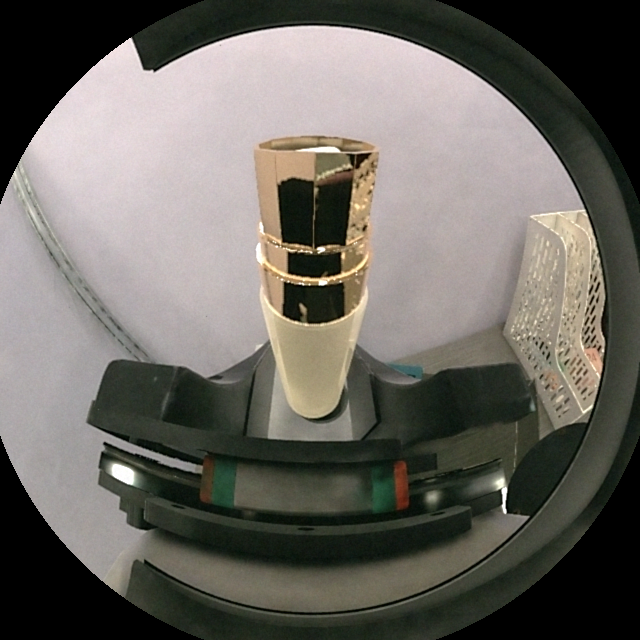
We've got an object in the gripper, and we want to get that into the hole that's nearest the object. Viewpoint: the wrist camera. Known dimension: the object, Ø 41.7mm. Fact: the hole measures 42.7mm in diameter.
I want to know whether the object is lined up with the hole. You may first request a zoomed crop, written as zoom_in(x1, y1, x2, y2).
zoom_in(180, 210, 430, 460)
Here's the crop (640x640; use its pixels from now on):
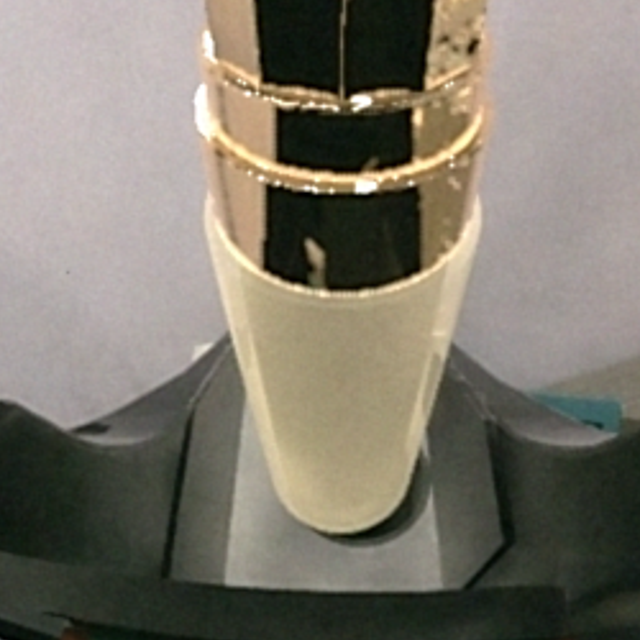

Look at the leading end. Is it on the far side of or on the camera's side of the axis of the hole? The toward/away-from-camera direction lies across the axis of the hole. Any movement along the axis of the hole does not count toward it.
Camera's side

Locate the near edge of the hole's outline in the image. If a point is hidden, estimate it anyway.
(358, 539)

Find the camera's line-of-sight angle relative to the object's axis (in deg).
21°

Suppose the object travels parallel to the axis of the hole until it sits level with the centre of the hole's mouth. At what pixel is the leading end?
(340, 487)

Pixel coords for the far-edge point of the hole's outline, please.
(362, 421)

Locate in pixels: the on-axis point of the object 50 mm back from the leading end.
(341, 392)

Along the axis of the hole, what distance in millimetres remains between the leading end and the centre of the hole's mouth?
Can't tell exactly from this far: roughly 6 to 27 mm. A closer look would help.

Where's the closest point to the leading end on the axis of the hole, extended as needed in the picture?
(361, 458)

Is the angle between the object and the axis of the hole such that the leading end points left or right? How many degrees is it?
0°

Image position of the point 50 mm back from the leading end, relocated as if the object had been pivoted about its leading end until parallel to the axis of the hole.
(340, 395)

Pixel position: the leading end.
(340, 468)

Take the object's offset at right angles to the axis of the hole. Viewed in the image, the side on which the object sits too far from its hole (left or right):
Left

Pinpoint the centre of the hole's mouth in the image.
(360, 478)

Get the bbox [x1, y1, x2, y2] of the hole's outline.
[296, 421, 423, 539]
